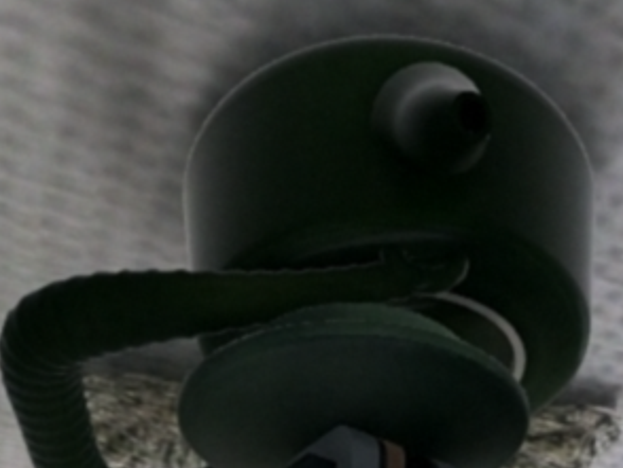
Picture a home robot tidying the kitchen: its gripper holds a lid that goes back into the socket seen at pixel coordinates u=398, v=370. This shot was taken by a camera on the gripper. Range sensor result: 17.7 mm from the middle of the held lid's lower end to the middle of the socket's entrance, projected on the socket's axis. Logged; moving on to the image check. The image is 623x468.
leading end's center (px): x=359, y=372
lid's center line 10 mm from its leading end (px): x=358, y=419
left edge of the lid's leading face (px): x=242, y=371
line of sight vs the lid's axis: 57°
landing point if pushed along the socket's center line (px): x=359, y=297
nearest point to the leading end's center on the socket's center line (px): x=399, y=439
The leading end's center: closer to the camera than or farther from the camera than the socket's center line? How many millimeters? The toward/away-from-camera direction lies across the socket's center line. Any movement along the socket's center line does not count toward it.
closer, 25 mm
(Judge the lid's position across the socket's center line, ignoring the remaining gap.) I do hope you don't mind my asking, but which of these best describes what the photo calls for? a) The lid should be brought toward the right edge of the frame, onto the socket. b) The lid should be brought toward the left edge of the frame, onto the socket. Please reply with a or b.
a
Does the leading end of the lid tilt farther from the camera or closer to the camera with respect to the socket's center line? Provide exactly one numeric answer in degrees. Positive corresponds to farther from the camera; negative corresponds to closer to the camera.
-1
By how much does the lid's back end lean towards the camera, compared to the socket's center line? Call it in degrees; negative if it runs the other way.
-1
